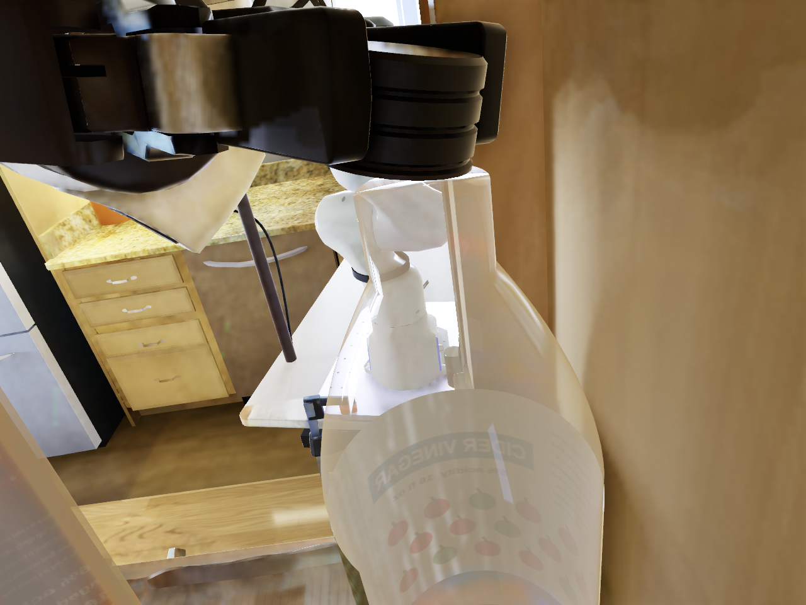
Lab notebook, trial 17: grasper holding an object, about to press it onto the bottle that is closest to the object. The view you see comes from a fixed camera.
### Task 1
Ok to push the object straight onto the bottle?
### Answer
Not yet. Tilt the object's rear end 14° to the left, pivoting on its lower end. Shift the object 4.4 mm to the right and 5.1 mm nearer to the camera. Then slide it straight on.
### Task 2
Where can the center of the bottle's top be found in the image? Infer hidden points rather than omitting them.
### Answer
x=420, y=185
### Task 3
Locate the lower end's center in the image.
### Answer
x=392, y=159
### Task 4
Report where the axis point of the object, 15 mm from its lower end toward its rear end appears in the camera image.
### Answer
x=399, y=72
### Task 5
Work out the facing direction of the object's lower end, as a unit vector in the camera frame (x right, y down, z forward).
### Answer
[-0.09, 0.88, 0.47]
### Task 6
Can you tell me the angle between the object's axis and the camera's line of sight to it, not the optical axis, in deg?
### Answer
77°
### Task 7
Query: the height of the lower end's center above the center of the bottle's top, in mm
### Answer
4.2 mm
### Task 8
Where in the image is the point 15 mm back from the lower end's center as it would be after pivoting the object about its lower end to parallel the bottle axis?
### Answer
x=378, y=73
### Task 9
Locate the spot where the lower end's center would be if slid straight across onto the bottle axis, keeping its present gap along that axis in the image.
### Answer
x=417, y=162
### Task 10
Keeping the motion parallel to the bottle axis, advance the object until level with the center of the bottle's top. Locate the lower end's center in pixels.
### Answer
x=396, y=180
